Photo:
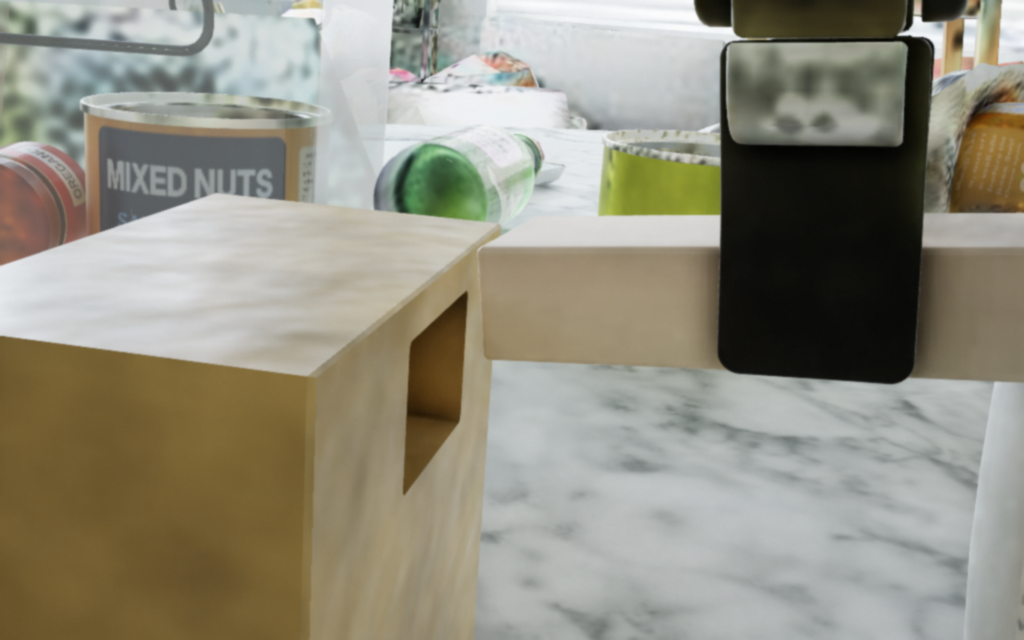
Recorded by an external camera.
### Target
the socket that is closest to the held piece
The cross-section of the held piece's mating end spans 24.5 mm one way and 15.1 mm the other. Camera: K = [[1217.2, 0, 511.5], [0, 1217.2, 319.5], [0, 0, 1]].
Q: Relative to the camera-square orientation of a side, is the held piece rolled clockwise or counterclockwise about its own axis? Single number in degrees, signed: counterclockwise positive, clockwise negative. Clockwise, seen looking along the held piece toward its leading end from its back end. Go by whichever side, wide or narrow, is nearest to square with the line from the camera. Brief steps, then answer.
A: Across its leading end, its midline runs from (506, 230) to (511, 336)
Square to the camera, that would run from (509, 229) to (508, 338)
So it's rolled about 13° counterclockwise
=> 13
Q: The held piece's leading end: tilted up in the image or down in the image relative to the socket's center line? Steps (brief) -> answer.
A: Leading end at (509, 283)
50 mm back along its center line: (897, 290)
If it were straight, that would be at (891, 328)
The difference has a component of 34.7 px up in the image
At about 8.02 px/mm, that's 34.7 / 8.02 = 4.3 mm
Its back end leans asin(4.3 / 50) = 5° that way, so its leading end points down in the image
=> down
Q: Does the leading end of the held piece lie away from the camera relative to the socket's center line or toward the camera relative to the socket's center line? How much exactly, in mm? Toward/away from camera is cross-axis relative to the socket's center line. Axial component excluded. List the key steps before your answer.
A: Leading end at (509, 283), socket at (437, 385)
Gap along the axis ≈ 7.6 mm
Pushed straight in, it lands at (454, 277)
Its miss has a component of 3.2 px away from the camera
Scale that way ≈ 1.7 px/mm
Offset = 3.2 / 1.7 = 1.9 mm
=> away, 1.9 mm
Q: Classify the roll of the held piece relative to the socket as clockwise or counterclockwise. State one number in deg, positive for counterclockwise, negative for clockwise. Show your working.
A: Across its leading end, its midline runs from (506, 230) to (511, 336)
Matched to the socket, that would run from (506, 230) to (511, 336)
So it's rolled about 0°
=> 0
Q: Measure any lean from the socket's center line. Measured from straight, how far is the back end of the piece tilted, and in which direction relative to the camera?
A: 8°, toward the camera
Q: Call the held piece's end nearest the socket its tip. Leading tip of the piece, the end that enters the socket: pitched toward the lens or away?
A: Away
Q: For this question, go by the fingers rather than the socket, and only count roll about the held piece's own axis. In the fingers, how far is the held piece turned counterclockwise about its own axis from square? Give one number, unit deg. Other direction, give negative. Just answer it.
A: 1
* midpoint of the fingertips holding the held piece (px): (827, 340)
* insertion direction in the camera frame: [-0.98, -0.12, 0.18]
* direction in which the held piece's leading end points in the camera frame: [-0.95, -0.03, 0.32]
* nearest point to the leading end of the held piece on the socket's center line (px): (492, 393)
